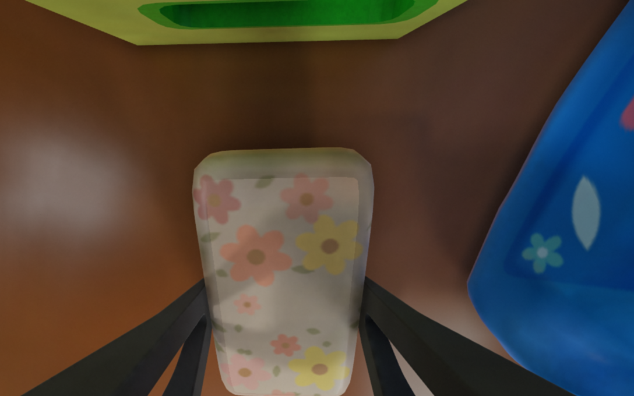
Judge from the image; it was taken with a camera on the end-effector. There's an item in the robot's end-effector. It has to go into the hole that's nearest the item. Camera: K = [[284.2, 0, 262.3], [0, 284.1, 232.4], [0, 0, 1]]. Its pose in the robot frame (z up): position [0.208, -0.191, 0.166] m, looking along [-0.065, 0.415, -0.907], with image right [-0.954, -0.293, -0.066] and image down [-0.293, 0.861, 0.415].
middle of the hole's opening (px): [283, 14]
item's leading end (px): [280, 150]
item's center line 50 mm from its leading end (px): [282, 282]
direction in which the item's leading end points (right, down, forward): [-0.05, -0.90, -0.43]
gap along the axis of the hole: 0.0337 m
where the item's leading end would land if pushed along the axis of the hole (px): [281, 20]
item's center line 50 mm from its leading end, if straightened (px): [278, 283]
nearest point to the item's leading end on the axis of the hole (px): [281, 153]
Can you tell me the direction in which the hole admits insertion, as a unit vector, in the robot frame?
[0.30, -0.95, 0.00]
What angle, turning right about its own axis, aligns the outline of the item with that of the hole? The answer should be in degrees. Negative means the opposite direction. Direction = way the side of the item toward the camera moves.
-1
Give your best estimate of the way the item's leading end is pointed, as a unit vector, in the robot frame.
[0.34, -0.94, 0.02]
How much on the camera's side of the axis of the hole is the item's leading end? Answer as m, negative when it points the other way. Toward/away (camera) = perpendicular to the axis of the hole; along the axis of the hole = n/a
-0.0049
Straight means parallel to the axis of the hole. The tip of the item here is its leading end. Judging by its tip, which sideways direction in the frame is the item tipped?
Left
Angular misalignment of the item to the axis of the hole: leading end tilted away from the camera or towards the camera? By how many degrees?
towards, 1 deg
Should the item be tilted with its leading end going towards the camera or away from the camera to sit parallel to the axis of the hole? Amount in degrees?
away, 1 deg
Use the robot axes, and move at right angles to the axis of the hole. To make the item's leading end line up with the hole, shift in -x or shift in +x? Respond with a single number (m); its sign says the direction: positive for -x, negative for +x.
0.0005
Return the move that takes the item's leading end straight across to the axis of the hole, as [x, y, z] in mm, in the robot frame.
[-0.5, -0.1, 4.9]
